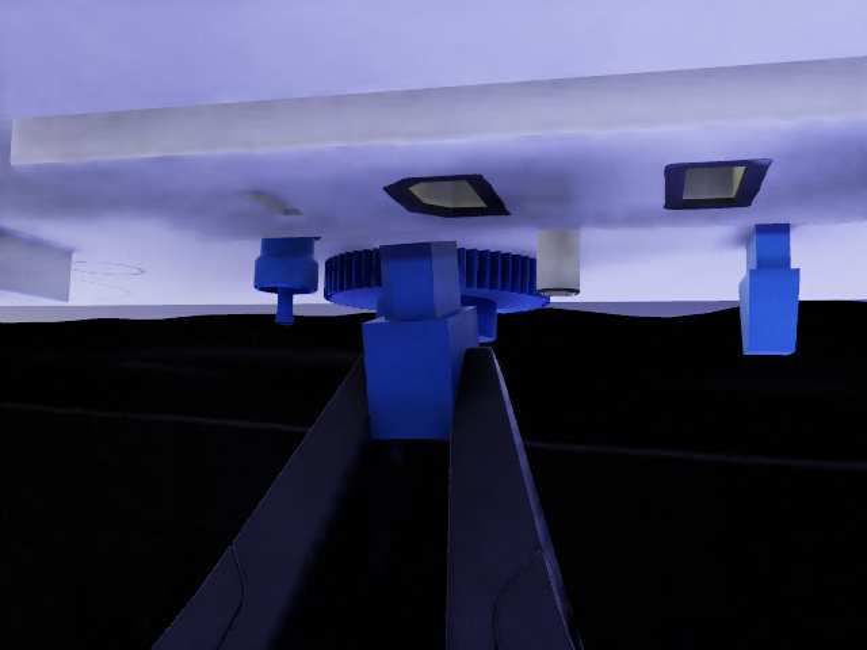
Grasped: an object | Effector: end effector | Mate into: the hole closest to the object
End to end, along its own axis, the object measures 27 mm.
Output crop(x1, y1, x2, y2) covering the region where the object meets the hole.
crop(240, 170, 570, 500)
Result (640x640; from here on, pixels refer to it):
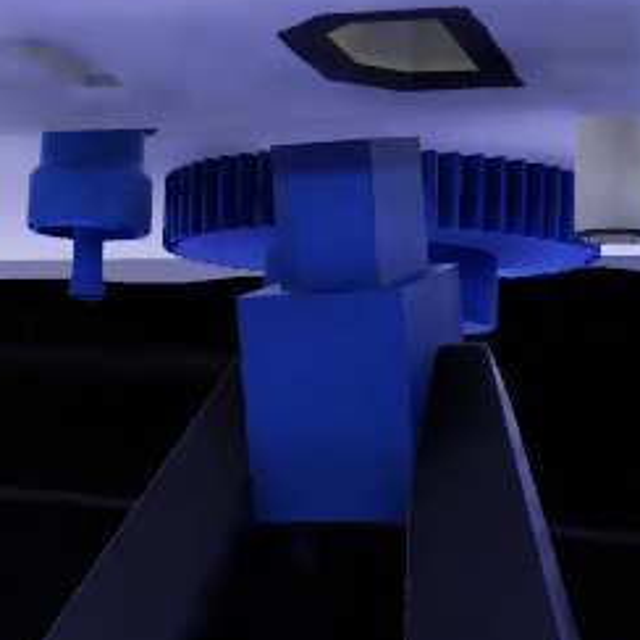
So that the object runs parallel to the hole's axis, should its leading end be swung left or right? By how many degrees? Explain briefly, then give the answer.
Leading end at (345, 141)
20 mm back along its center line: (364, 404)
If it were straight, that would be at (337, 408)
The difference has a component of 26.1 px right
At about 13.29 px/mm, that's 26.1 / 13.29 = 2.0 mm
Its tail end leans asin(2.0 / 20) = 6° that way, so its leading end points left
=> right, 6°
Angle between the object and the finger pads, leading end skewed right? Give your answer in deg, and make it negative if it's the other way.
0
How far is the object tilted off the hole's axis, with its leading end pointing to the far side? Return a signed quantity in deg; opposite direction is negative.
-11
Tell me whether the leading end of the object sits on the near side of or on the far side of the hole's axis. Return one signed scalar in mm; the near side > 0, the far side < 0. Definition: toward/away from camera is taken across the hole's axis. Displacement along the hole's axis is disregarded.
0.0
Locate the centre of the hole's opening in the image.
(400, 54)
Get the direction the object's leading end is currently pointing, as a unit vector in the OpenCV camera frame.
[-0.07, -0.99, -0.09]
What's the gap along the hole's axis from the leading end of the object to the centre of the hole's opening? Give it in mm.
6.7 mm
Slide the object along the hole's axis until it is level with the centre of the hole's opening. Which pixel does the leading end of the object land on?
(347, 53)
